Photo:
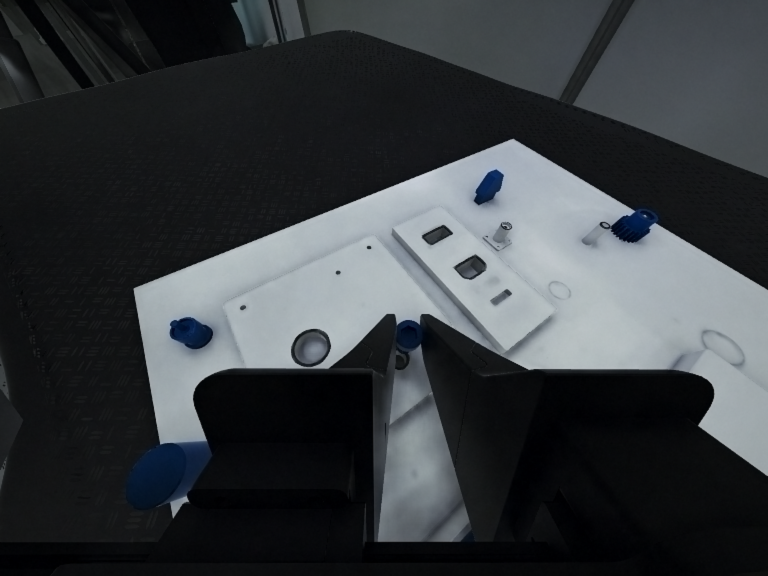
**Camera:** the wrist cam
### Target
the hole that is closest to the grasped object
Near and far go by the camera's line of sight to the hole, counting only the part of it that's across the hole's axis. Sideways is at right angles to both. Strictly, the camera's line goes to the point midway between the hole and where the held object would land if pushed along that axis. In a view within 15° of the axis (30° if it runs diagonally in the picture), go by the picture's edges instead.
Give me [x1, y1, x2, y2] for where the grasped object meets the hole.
[350, 310, 450, 410]
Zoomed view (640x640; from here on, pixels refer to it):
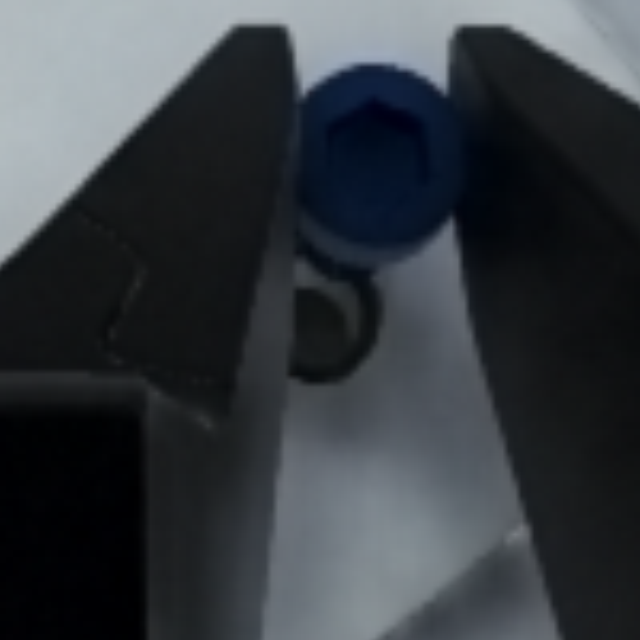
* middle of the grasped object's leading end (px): (344, 232)
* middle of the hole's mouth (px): (310, 308)
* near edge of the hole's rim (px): (292, 357)
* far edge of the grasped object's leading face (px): (360, 187)
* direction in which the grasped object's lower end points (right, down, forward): [-0.01, 0.42, 0.91]
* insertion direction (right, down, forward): [-0.04, 0.52, 0.85]
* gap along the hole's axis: 6.3 mm
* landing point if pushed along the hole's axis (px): (336, 254)

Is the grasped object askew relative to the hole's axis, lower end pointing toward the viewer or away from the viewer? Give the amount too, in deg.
away, 6°

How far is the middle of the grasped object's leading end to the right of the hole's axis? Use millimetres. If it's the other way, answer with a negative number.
0.5

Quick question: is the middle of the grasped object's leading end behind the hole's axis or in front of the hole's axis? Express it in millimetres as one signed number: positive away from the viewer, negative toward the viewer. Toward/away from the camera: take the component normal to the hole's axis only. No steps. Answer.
5.3

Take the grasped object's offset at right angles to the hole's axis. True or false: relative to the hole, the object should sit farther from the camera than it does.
False
